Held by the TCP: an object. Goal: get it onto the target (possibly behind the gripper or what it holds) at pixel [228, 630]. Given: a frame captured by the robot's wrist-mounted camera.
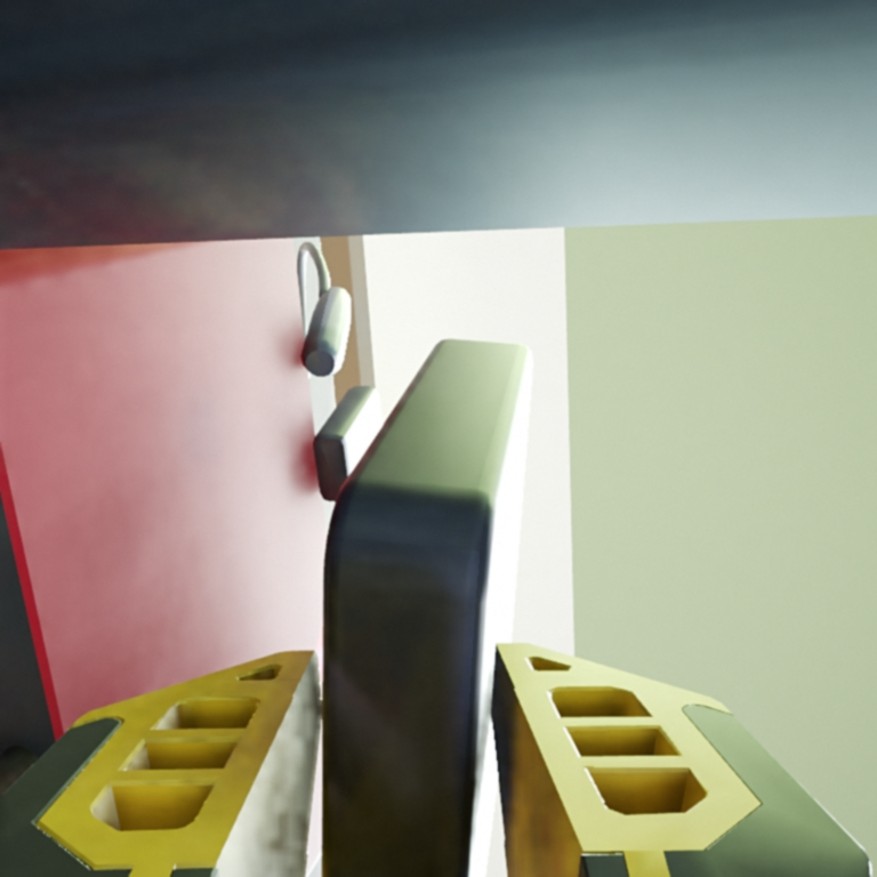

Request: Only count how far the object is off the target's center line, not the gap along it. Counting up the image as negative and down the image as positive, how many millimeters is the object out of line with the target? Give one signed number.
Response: +1.4 mm
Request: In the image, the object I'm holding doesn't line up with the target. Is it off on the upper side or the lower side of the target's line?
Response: lower
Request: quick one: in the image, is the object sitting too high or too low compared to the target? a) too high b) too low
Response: b
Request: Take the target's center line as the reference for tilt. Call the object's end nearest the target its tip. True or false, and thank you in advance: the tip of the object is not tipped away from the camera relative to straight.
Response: True
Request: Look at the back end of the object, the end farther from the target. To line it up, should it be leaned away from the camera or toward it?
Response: Toward it
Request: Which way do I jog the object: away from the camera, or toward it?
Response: away
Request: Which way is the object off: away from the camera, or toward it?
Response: toward
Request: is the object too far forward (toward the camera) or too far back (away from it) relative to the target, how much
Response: too far forward, 5.7 mm
